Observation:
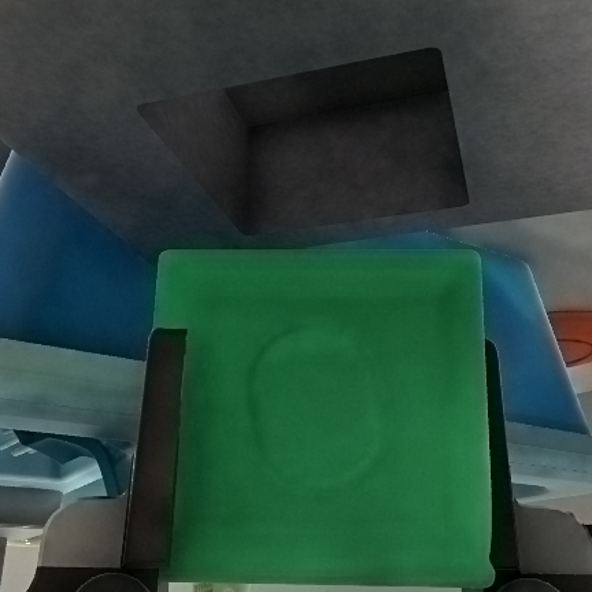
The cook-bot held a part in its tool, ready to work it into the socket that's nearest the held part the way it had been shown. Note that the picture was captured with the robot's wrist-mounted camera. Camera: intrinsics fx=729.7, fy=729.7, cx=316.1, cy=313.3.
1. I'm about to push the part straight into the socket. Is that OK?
Not yet. Tilt the part's rear end 4° to the near side, pivoting on its leading end. Roll it 14° counterclockwise, as seen from its rear end. Shift the part 9 mm to the near side. Then slide it straight in.
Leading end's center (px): (323, 295)
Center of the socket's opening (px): (321, 161)
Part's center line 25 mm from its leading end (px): (321, 418)
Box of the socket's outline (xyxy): [132, 45, 470, 236]
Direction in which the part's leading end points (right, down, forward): [0.02, -0.96, 0.28]
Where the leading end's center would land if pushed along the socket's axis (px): (322, 183)
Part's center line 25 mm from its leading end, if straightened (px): (324, 417)
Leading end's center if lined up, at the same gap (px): (322, 278)
